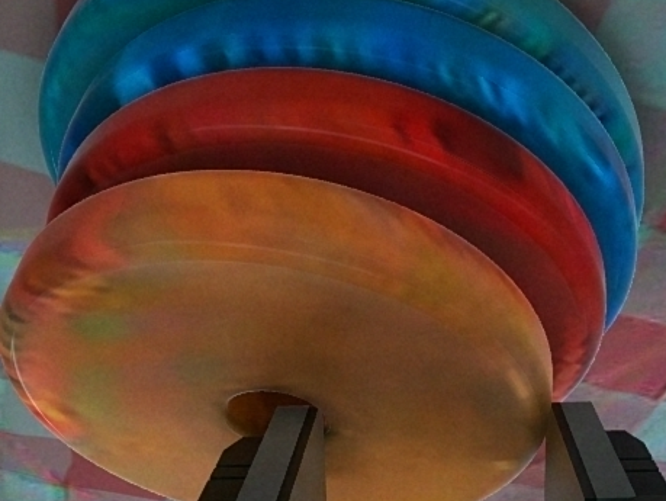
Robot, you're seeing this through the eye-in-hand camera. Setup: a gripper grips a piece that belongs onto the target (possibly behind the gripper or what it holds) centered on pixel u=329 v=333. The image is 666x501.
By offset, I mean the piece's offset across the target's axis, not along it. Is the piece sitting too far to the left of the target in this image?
Yes
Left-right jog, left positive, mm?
-6 mm
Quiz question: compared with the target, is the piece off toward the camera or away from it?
Toward it
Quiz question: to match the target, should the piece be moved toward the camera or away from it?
Away from it
